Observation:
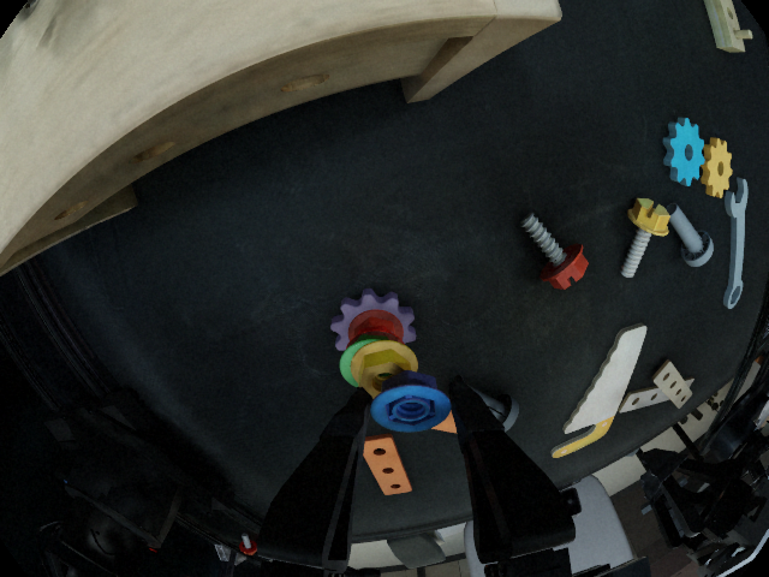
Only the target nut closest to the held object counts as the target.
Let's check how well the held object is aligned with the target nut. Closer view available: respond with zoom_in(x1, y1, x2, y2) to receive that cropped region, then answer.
zoom_in(330, 270, 490, 430)
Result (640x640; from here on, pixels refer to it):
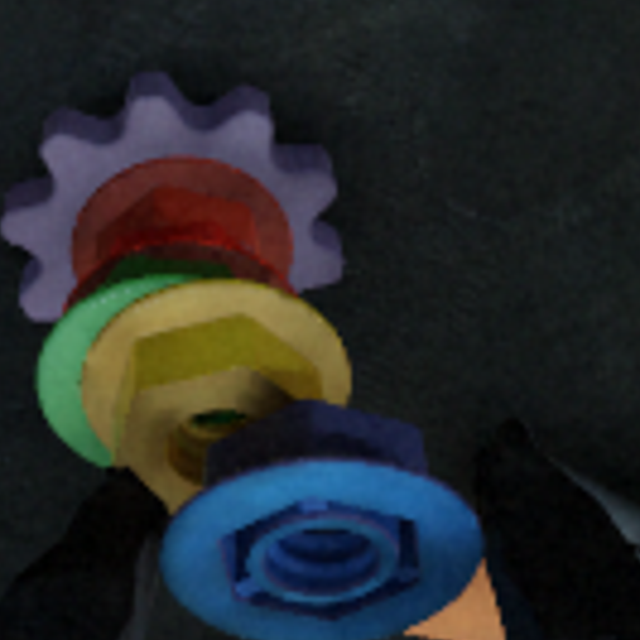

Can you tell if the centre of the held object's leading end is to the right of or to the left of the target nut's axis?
Right

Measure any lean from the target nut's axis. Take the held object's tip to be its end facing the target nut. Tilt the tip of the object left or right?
Left

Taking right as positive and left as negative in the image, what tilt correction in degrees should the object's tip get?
-4.2°

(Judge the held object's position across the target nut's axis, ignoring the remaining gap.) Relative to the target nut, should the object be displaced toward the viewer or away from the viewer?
Away from the viewer

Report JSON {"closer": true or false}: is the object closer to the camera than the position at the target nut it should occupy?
{"closer": true}

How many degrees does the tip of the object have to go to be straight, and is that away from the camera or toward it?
6.1°, away from the camera

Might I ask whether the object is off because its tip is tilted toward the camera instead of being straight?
Yes
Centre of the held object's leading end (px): [318, 476]
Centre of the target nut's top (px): [219, 450]
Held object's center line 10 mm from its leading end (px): [321, 547]
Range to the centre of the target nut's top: 15.4 cm
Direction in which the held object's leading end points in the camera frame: [0.02, -0.54, 0.84]
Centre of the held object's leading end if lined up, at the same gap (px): [222, 504]
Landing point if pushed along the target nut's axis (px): [310, 423]
